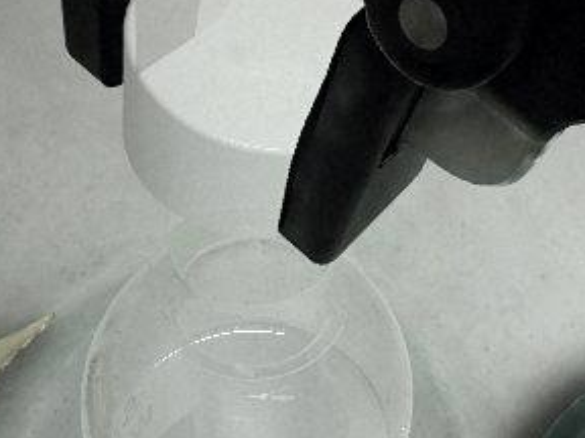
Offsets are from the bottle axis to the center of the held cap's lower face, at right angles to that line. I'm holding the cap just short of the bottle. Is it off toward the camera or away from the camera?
It's off toward the camera.

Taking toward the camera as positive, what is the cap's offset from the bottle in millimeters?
2 mm

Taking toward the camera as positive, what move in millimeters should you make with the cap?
-2 mm

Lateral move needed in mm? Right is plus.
1 mm

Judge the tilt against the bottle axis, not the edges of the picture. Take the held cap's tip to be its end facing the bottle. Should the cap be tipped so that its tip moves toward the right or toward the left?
Its tip should move toward the right.

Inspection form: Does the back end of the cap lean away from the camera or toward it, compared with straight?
The back end leans 3° toward the camera.
